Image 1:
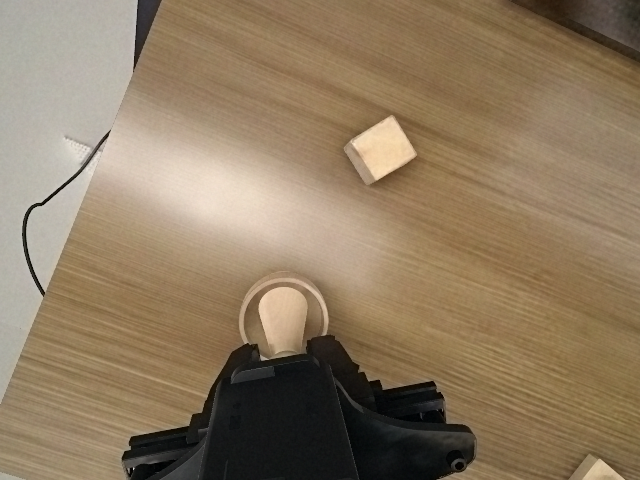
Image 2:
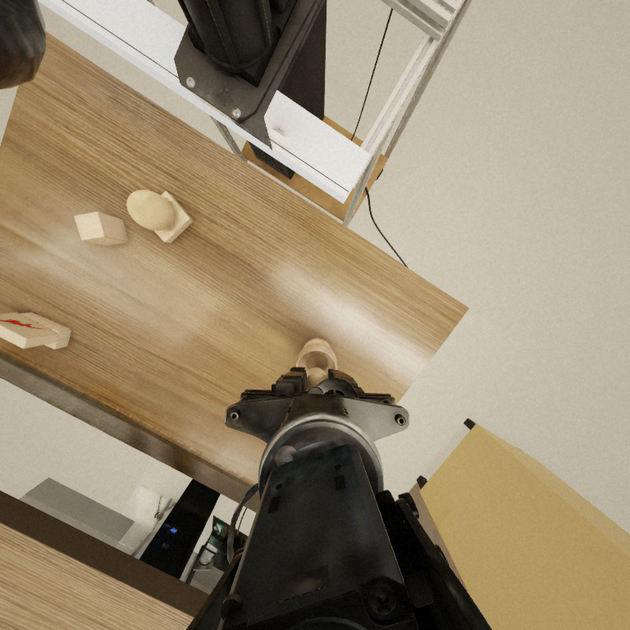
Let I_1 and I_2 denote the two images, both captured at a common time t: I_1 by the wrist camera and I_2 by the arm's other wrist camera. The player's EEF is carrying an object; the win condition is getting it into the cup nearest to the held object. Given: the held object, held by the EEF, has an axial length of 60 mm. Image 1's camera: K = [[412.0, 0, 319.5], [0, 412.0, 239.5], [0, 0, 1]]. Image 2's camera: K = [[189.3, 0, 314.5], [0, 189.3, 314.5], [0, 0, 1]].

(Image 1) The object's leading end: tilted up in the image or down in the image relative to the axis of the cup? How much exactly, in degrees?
Up, 23°
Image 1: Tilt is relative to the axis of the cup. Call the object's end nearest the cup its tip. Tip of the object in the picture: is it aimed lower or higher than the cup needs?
higher
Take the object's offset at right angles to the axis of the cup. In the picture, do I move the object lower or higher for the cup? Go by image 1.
Move it lower in the picture.
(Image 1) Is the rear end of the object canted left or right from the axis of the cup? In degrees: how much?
Right, 1°
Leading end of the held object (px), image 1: (283, 307)
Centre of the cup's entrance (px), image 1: (284, 321)
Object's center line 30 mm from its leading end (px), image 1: (285, 345)
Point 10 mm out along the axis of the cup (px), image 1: (284, 326)
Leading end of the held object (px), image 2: (315, 379)
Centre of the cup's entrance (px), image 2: (316, 368)
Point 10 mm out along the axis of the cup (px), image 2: (316, 372)
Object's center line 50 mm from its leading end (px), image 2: (316, 383)
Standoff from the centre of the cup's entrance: 7.0 mm
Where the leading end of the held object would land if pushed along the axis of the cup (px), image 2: (315, 376)
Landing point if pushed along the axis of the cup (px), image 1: (283, 305)
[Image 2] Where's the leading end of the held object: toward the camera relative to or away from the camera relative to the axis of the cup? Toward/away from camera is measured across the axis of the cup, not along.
Away
